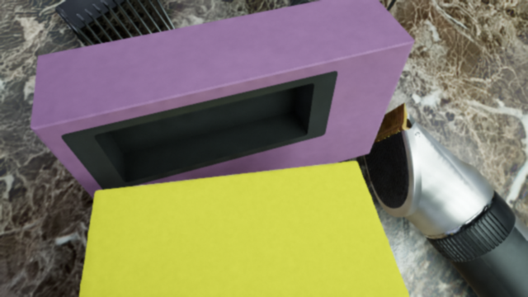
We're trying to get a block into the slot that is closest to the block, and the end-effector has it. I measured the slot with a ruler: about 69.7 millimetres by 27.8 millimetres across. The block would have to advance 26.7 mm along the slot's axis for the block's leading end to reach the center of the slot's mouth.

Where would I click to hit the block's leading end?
(233, 197)
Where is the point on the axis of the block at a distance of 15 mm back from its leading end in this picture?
(239, 247)
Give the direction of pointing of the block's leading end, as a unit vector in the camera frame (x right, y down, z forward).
[-0.16, -0.79, 0.59]
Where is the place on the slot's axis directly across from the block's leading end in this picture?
(235, 202)
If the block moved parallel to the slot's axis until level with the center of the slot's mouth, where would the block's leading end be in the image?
(213, 129)
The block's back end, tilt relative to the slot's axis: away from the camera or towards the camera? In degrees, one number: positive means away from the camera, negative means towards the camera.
-1
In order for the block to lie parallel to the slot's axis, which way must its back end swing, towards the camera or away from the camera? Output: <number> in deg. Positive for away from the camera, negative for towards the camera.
1
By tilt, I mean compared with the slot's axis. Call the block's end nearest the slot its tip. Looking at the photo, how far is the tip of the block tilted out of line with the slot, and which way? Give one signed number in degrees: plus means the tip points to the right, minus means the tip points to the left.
8°
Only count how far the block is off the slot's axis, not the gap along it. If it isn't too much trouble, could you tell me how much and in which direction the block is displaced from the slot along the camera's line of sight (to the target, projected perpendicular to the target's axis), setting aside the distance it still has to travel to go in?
3.1 mm toward the camera
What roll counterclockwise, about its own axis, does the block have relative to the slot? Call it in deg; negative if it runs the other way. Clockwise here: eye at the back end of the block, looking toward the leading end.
-3
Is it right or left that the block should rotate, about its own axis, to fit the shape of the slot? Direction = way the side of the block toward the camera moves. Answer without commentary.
left
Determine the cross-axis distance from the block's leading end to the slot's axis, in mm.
3.1
